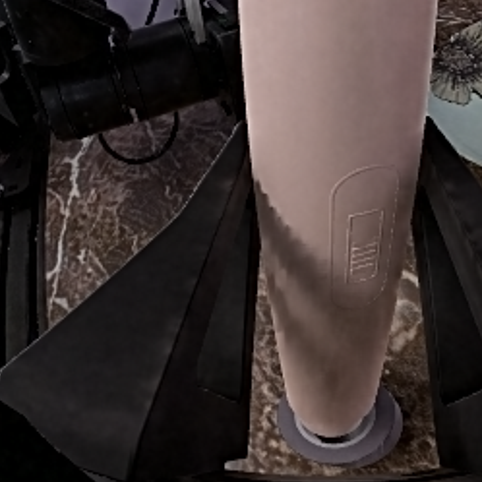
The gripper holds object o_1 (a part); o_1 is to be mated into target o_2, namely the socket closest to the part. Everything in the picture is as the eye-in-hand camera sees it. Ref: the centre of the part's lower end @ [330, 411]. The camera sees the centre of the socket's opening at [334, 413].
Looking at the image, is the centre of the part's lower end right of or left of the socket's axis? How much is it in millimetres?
0 mm

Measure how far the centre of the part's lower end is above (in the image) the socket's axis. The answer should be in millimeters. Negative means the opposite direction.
0

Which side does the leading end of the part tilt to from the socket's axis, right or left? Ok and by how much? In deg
Left, 12 degrees

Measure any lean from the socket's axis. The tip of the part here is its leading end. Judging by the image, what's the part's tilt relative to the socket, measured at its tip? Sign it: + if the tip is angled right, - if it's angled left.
-12°

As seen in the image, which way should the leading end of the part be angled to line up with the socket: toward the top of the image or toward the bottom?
top

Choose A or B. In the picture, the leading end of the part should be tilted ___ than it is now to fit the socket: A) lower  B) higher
B
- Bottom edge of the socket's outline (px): [334, 444]
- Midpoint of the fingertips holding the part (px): [334, 142]
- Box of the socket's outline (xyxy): [299, 384, 370, 443]
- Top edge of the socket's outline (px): [334, 384]
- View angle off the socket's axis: 15 degrees
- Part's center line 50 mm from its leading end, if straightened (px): [295, 386]
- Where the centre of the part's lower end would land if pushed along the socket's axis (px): [334, 414]
